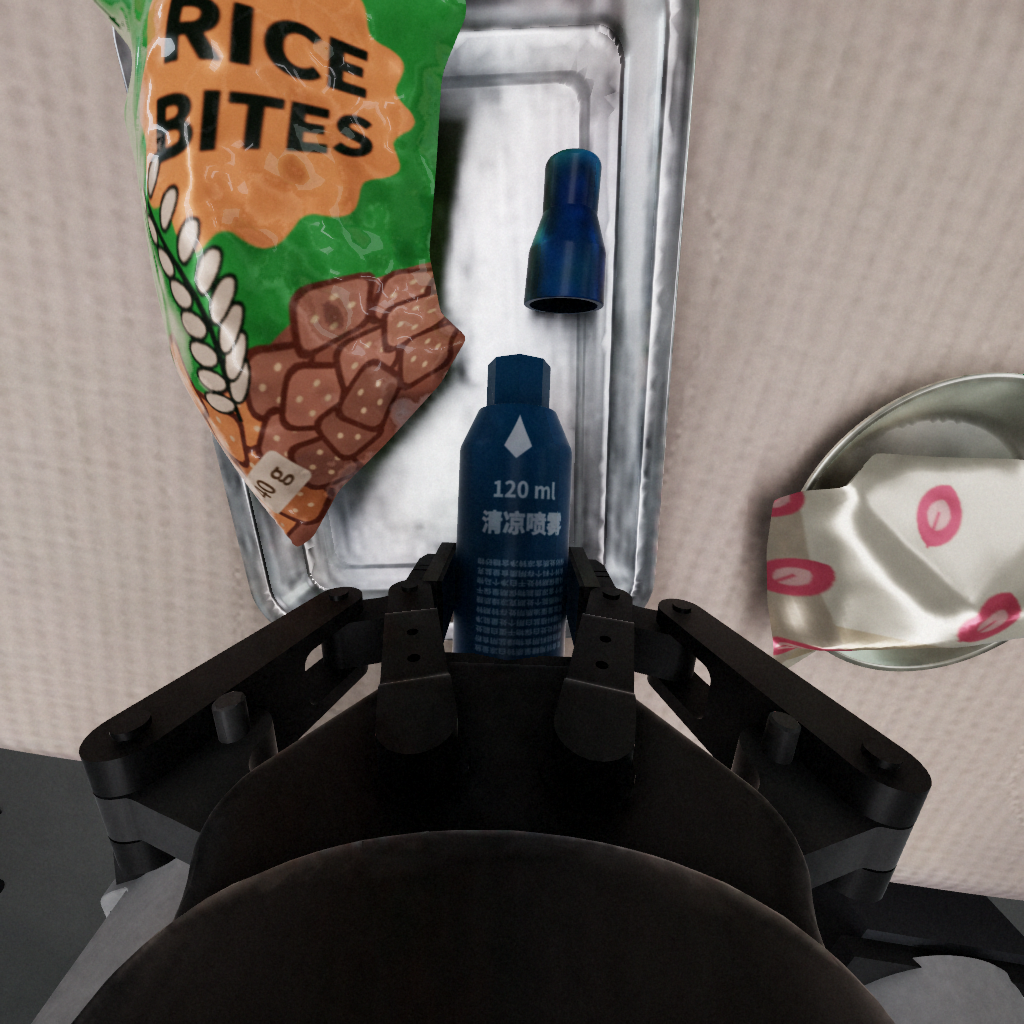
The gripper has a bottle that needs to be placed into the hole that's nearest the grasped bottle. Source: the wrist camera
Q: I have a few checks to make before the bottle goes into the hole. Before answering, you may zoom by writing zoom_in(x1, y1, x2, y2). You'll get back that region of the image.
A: zoom_in(310, 290, 650, 630)
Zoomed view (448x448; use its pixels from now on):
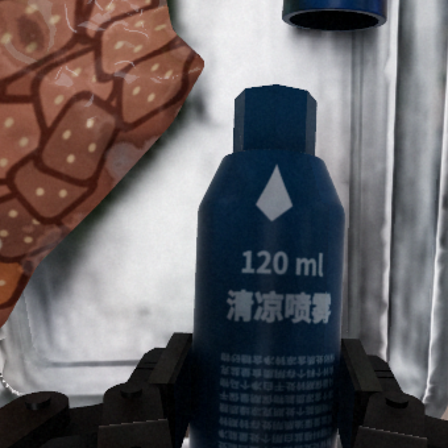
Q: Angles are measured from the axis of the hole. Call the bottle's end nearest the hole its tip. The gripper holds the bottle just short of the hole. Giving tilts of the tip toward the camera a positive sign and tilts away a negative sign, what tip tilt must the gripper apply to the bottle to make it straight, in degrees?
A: +16°
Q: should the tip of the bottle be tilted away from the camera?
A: no
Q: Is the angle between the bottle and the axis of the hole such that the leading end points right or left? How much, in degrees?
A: Left, 1°
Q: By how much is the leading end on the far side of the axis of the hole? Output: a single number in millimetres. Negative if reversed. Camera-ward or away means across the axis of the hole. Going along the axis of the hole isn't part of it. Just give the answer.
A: -3.9
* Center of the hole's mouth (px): (333, 21)
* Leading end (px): (275, 100)
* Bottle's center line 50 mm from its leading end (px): (269, 275)
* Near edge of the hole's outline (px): (336, 10)
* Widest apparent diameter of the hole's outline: 89 px
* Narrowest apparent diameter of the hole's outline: 20 px
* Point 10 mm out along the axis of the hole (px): (330, 60)
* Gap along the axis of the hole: 21.6 mm
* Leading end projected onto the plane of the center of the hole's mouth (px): (279, 16)
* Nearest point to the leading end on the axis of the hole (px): (327, 103)
